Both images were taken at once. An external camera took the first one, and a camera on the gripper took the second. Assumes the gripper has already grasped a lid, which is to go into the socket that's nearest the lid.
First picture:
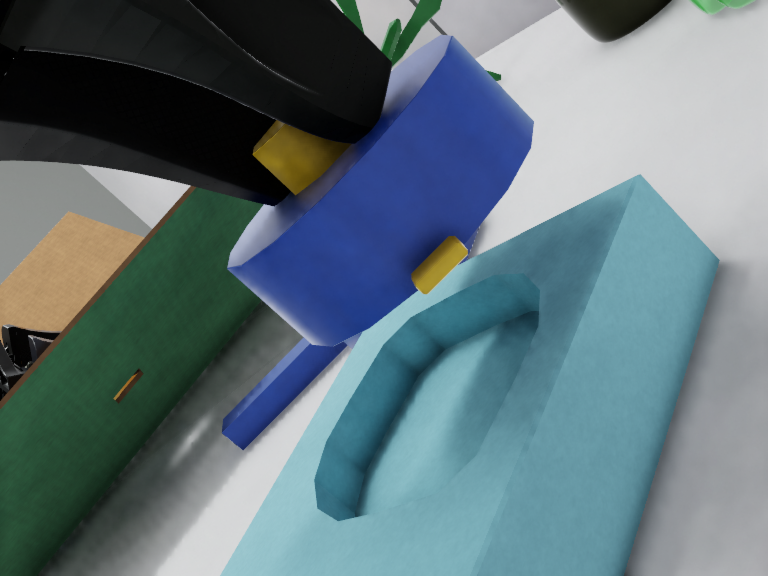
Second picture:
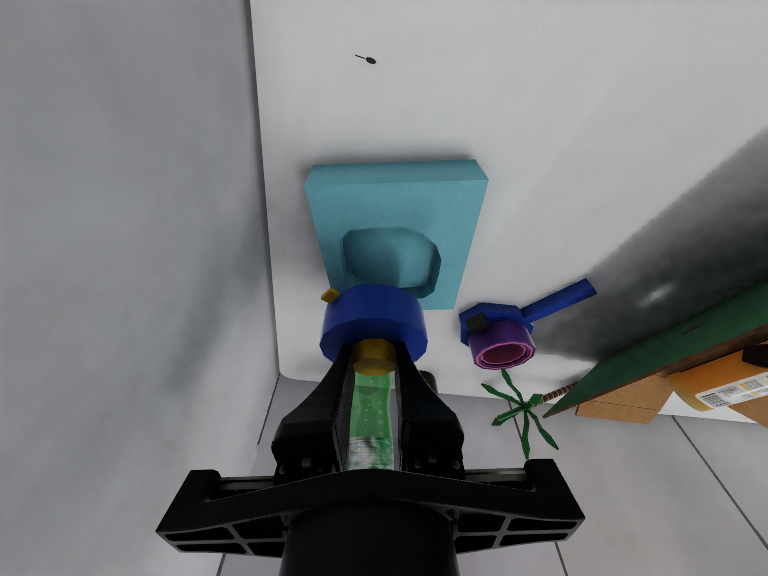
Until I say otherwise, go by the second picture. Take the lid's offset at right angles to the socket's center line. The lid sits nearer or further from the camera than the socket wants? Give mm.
Further, 23.5 mm.
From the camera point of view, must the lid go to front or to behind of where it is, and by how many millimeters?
To front, 23.5 mm
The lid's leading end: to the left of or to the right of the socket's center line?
Left
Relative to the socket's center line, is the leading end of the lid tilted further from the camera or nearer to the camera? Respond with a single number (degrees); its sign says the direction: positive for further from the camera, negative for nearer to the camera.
-1
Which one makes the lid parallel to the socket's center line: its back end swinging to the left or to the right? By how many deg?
Left, 1 deg
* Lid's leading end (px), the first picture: (417, 229)
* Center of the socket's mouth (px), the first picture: (421, 389)
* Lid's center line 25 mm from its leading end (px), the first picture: (340, 154)
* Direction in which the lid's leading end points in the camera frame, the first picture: [0.71, 0.66, 0.26]
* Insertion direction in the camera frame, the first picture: [0.70, 0.65, 0.28]
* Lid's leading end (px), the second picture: (374, 316)
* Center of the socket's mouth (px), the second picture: (391, 268)
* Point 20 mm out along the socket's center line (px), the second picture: (392, 288)
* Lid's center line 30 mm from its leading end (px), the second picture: (374, 353)
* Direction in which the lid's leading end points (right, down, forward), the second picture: [-0.02, -0.74, 0.67]
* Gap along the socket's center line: 26.2 mm
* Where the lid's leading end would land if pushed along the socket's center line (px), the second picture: (374, 290)
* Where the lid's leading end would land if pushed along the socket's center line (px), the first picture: (493, 303)
